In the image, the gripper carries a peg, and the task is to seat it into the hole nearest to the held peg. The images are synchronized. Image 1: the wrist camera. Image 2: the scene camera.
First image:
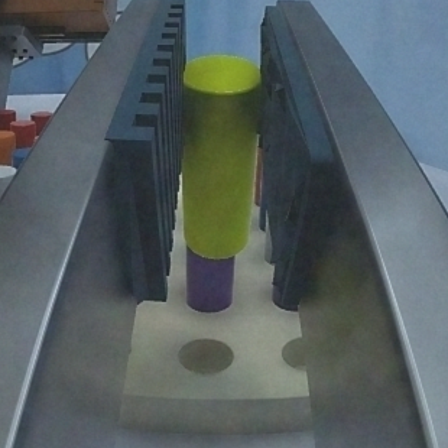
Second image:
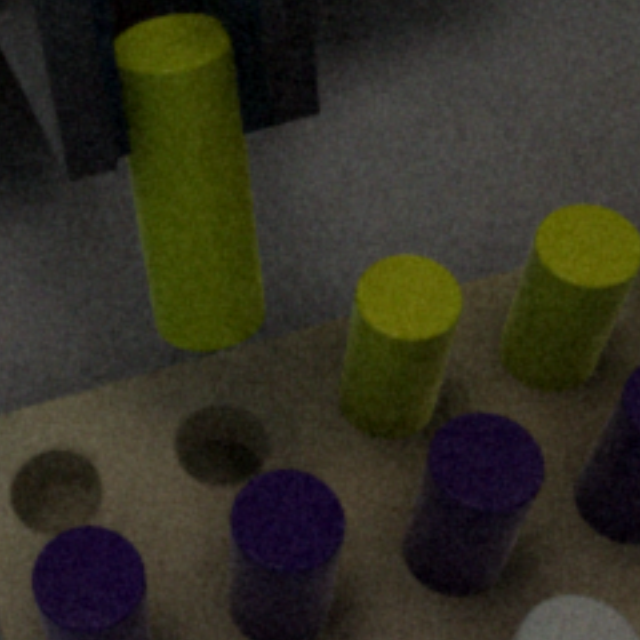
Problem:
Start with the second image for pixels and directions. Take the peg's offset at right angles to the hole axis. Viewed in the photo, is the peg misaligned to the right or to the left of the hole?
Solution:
Left

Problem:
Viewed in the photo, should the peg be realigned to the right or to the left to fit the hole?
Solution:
Right

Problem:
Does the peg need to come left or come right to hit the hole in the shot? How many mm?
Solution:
Right, 2 mm

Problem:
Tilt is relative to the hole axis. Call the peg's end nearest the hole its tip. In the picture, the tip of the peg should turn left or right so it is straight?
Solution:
left

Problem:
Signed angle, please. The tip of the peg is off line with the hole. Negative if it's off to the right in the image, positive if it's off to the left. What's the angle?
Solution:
-6.6°

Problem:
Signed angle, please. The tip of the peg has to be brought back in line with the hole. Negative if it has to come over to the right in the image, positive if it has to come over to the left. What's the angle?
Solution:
6.6°

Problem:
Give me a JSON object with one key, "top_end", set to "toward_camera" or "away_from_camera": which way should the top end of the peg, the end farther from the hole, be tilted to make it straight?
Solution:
{"top_end": "toward_camera"}

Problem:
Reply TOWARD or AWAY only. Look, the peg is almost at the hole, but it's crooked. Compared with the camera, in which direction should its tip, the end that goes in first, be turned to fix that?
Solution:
AWAY

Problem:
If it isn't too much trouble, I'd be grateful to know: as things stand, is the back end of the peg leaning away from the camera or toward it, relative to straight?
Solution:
Away
